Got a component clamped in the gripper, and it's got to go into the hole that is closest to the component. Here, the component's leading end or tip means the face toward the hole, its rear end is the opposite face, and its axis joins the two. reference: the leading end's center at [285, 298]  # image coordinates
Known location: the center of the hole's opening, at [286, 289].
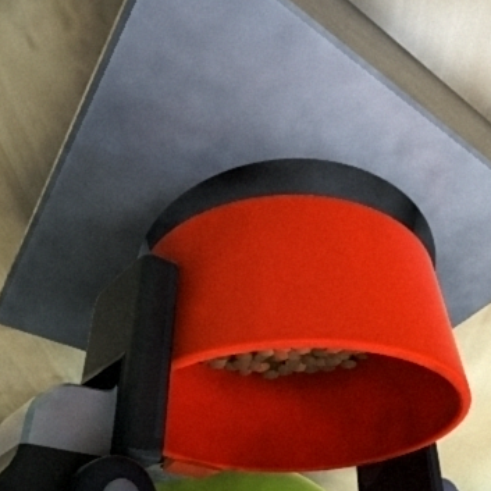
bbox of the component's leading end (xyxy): [139, 192, 433, 363]
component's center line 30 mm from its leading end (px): [290, 411]
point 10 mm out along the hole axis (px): [289, 317]
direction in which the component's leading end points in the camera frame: [-0.02, -0.85, 0.53]
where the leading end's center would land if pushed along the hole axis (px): [283, 277]
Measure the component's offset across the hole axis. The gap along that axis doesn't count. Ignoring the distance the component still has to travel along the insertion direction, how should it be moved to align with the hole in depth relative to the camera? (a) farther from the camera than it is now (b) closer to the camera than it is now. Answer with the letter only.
a
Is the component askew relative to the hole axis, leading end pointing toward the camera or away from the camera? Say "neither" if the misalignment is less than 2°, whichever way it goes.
toward
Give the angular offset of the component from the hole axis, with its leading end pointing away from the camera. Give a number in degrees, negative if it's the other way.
-8
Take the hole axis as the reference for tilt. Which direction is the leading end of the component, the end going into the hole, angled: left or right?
right
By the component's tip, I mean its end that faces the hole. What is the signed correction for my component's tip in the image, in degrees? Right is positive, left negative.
-3°
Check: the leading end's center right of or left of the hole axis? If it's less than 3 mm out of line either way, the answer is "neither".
neither
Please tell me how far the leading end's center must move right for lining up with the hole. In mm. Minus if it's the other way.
1
